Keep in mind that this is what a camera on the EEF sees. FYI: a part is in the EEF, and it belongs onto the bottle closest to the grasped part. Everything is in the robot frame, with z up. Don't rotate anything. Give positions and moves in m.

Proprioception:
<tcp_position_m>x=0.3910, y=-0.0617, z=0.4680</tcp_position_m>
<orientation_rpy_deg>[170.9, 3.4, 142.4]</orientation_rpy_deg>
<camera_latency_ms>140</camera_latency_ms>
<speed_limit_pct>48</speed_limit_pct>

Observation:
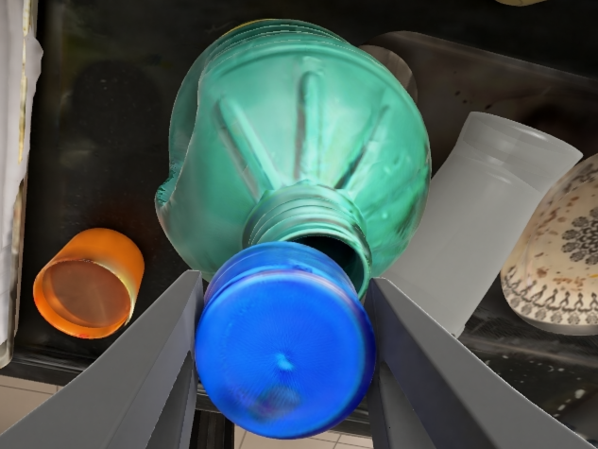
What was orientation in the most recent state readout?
[170.9, 3.4, 142.4]
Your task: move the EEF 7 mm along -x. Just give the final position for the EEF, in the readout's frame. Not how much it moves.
x=0.3840, y=-0.0617, z=0.4680
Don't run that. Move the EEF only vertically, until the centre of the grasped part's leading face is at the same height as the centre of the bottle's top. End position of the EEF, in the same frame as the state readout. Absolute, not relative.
x=0.3910, y=-0.0617, z=0.4589
